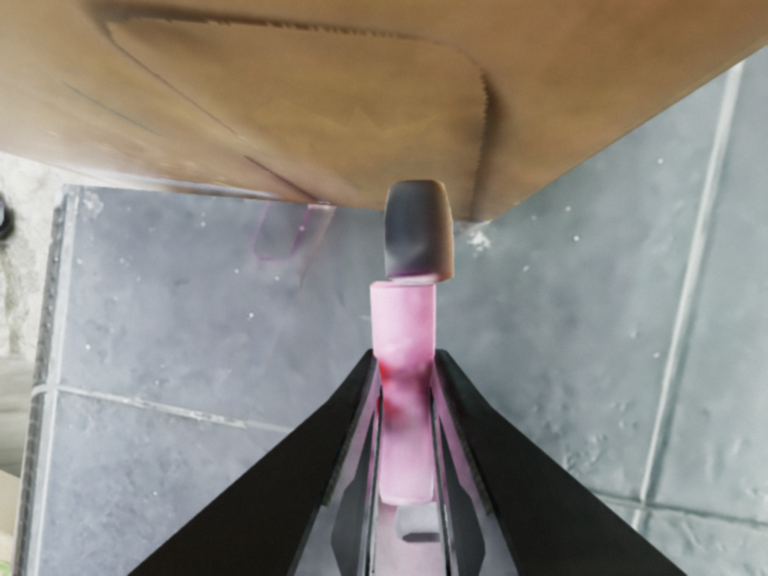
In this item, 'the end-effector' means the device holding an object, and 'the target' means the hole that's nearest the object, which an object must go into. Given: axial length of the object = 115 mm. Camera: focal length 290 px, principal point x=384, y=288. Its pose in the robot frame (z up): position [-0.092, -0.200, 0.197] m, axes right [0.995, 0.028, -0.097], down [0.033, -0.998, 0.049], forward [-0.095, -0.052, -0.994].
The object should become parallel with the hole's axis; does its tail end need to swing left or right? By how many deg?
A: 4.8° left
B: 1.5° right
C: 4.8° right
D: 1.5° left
A
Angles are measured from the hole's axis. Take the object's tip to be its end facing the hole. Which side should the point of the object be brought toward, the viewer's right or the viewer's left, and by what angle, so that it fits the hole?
The viewer's right, 4.8°
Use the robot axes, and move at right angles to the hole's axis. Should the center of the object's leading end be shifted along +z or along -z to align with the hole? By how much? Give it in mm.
6.5 mm +z
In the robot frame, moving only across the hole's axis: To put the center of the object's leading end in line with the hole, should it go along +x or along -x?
+x
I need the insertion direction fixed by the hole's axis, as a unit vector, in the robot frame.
[0.09, -0.88, -0.46]
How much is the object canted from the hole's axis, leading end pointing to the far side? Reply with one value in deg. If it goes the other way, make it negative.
-13.2
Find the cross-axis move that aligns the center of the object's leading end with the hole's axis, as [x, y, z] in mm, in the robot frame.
[6.1, -2.8, 6.5]
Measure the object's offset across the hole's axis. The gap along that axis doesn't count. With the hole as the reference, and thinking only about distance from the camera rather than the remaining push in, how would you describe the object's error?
Further from the camera than the target
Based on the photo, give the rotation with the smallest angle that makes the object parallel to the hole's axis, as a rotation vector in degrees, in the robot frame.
[14, 0, 3]
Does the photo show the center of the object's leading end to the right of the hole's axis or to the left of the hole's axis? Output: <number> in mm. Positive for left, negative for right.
5.0
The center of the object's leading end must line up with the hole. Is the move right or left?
right
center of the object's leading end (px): x=406, y=492
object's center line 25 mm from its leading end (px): x=405, y=441
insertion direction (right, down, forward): [0.11, 0.86, 0.50]
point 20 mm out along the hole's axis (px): x=420, y=494
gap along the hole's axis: 5.4 mm
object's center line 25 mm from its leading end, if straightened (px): x=401, y=456
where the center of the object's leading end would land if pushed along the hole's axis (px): x=407, y=499
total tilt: 14.0°
